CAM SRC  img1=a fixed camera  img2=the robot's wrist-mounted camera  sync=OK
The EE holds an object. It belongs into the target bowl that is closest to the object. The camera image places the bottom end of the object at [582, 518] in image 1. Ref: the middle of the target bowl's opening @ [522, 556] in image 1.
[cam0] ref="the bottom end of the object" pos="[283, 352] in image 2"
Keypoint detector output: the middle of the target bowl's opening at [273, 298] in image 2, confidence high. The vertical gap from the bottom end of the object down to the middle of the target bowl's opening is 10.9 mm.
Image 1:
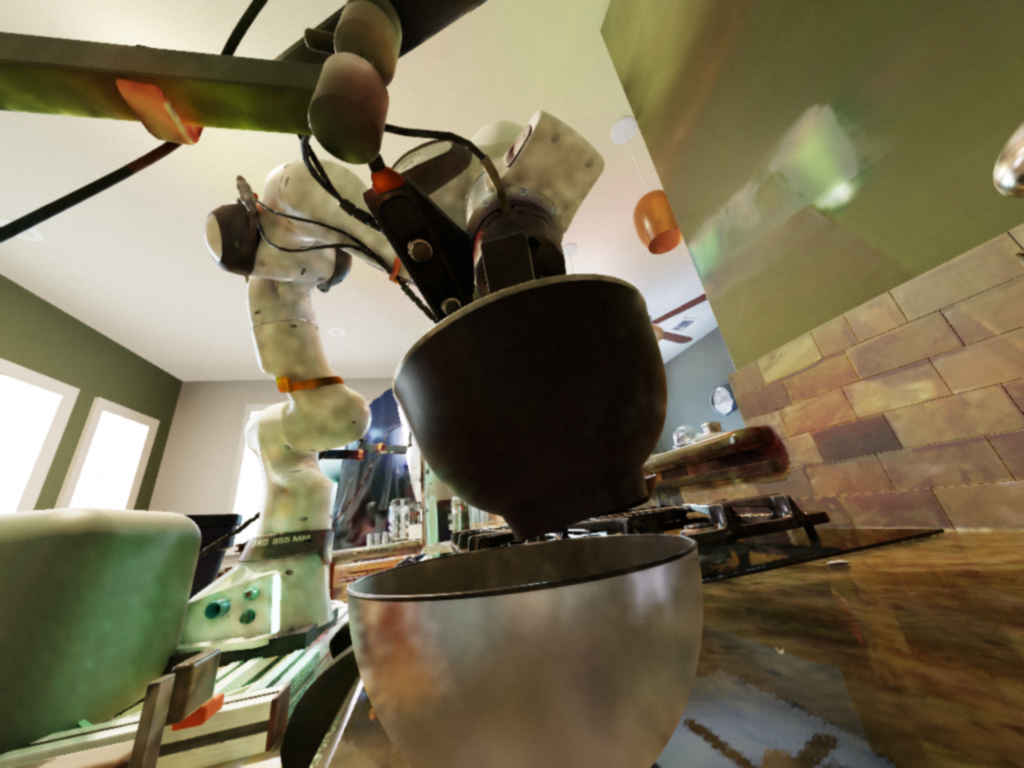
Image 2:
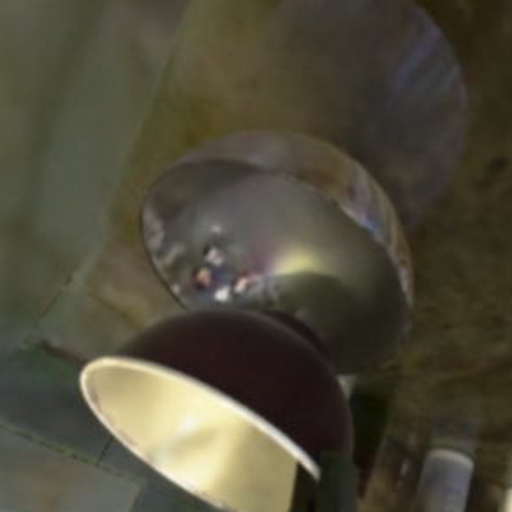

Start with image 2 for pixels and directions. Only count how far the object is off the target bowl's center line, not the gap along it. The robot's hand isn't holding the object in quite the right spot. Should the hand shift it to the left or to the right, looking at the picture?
It should shift it to the left.

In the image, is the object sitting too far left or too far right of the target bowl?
Right

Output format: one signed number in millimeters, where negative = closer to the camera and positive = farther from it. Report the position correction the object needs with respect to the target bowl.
-21

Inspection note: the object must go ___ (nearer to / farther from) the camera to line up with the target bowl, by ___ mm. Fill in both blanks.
Nearer to, 21 mm

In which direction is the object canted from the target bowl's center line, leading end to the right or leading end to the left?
Right

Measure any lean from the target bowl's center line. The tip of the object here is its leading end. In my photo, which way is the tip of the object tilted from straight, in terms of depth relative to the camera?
Away from the camera

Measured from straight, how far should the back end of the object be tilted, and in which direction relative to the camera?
8°, away from the camera

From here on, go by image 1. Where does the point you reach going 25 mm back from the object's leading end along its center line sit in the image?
[557, 454]

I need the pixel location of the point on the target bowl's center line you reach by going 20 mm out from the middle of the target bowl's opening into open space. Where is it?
[516, 501]

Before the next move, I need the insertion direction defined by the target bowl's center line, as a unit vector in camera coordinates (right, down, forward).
[0.12, 0.92, -0.37]

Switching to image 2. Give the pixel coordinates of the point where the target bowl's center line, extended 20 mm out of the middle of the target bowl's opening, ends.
[256, 334]

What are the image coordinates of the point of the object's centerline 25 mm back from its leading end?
[259, 389]

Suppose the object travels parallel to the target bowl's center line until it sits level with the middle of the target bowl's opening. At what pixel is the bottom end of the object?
[291, 334]

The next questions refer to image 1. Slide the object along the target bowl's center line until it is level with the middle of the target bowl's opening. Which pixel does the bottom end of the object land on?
[587, 550]

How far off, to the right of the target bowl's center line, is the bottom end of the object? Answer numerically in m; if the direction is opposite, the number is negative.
0.024
